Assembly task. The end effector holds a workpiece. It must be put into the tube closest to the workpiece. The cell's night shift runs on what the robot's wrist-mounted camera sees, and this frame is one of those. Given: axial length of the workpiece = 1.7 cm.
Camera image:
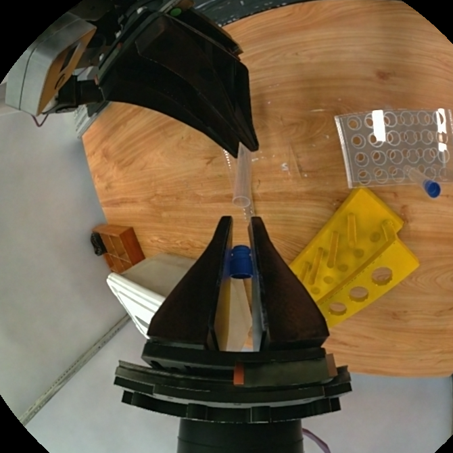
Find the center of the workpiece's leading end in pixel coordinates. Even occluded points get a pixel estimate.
(241, 247)
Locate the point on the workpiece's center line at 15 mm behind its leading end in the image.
(241, 273)
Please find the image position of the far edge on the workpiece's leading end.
(240, 251)
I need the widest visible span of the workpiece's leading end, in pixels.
19 px
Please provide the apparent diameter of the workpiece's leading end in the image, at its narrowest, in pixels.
7 px
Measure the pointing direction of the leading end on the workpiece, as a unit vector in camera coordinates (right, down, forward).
[-0.01, -0.91, 0.42]
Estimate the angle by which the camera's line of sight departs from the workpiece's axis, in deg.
68 degrees
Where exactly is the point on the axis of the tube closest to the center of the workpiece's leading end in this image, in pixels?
(237, 250)
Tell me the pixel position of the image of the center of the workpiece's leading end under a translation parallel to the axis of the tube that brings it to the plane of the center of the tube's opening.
(244, 198)
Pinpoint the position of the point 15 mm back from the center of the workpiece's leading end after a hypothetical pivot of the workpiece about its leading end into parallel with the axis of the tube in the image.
(239, 273)
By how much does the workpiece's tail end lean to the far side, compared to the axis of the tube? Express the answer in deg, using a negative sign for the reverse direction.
1
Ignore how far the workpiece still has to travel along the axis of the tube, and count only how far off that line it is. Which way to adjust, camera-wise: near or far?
Far.
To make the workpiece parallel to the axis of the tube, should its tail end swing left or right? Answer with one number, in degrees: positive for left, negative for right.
4
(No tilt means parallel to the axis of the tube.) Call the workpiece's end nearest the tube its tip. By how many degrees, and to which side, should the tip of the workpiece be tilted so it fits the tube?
4° to the right
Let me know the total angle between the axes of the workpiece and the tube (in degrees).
4 degrees
